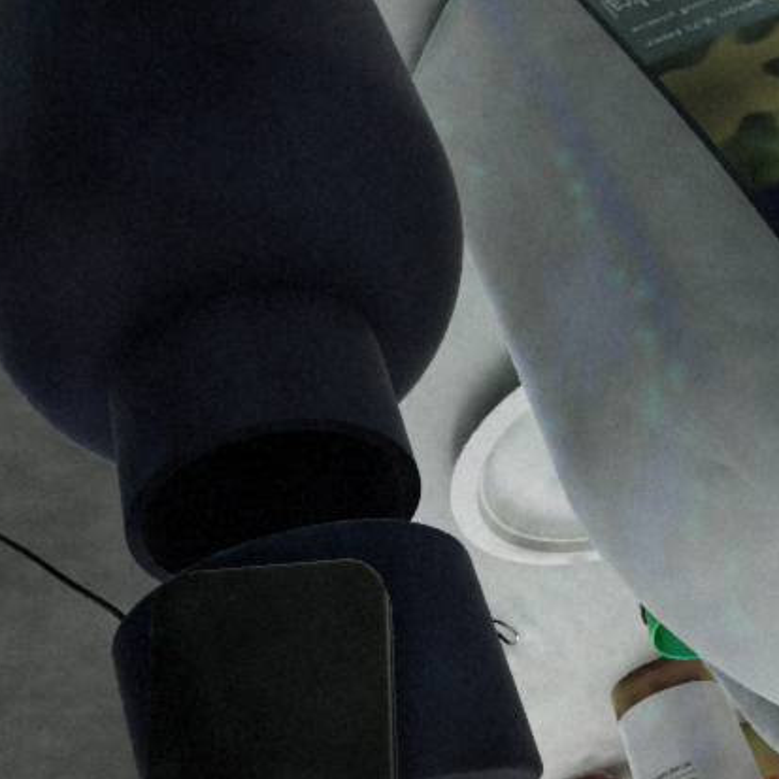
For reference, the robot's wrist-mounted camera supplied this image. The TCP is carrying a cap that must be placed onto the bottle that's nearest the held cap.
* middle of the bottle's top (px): (275, 517)
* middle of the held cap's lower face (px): (291, 609)
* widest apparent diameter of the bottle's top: 300 px
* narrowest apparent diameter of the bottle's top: 172 px
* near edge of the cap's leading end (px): (275, 528)
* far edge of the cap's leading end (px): (304, 669)
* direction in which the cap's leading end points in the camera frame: [-0.27, -0.87, 0.42]
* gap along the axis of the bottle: 1.3 cm
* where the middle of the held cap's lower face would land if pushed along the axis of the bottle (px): (271, 516)

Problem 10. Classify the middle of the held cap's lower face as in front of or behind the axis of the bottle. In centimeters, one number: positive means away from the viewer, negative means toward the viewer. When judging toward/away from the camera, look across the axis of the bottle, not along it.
0.0

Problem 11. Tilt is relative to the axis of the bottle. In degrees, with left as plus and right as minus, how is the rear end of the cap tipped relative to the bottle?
-3.3°

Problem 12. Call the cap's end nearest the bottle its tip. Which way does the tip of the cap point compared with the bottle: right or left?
Left

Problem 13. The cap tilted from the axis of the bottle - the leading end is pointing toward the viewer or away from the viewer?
toward

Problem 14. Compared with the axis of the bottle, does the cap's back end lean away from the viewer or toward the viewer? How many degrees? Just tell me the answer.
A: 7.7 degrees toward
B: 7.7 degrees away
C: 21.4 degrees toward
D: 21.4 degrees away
B

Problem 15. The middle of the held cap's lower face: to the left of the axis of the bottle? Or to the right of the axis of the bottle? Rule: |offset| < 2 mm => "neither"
neither
